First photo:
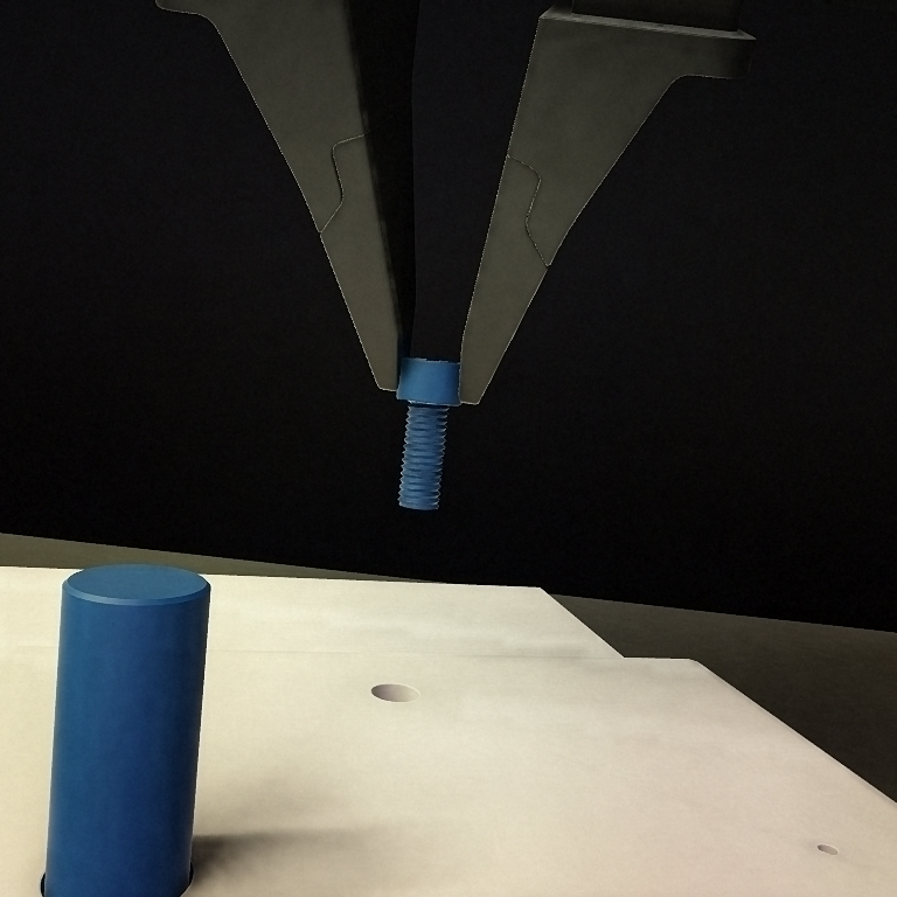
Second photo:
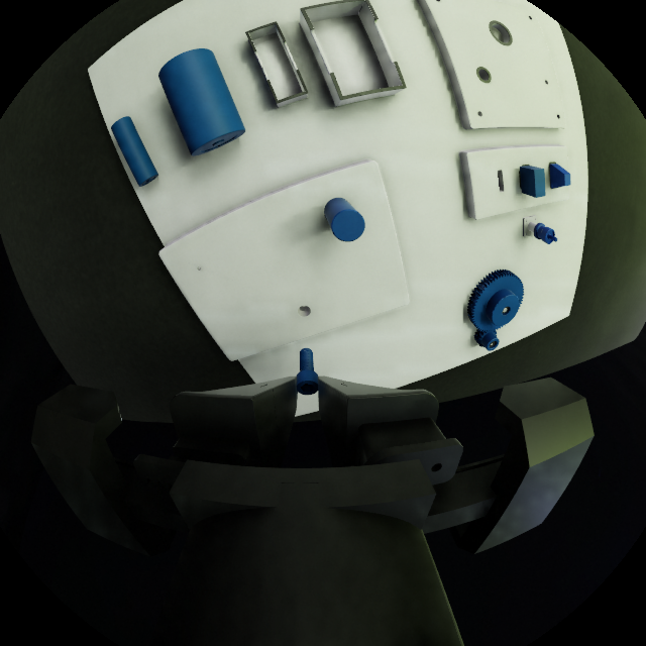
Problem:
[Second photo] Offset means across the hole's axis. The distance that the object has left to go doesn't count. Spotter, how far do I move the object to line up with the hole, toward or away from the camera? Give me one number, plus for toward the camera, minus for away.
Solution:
+8 mm
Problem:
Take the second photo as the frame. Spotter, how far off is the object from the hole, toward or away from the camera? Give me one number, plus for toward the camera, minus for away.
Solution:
-8 mm
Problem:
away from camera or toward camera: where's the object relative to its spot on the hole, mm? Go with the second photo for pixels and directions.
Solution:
away from camera, 8 mm
